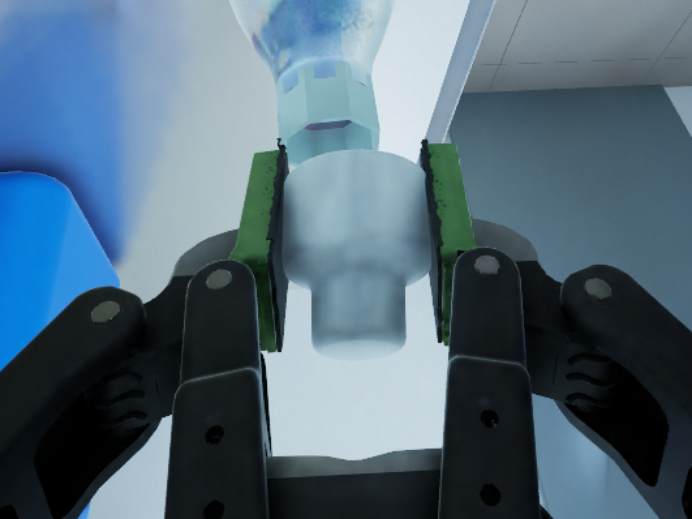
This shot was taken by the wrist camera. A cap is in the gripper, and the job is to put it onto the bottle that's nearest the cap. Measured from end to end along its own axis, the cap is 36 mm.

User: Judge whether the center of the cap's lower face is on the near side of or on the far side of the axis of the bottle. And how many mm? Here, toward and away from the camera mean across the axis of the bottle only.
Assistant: near side, 13.3 mm
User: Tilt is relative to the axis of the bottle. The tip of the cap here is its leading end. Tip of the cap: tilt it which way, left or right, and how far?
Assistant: 5.9° to the left
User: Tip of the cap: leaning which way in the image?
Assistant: Right
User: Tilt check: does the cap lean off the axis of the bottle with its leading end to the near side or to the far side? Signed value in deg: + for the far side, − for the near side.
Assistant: -1.0
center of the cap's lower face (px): (356, 182)
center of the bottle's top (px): (330, 146)
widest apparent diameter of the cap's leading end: 144 px
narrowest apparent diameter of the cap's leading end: 67 px
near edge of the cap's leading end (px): (353, 146)
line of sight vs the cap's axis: 63.8 degrees
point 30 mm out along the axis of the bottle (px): (341, 254)
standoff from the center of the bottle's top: 18.8 mm
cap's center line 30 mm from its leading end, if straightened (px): (373, 316)
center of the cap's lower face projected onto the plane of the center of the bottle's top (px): (348, 116)
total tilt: 6.0 degrees
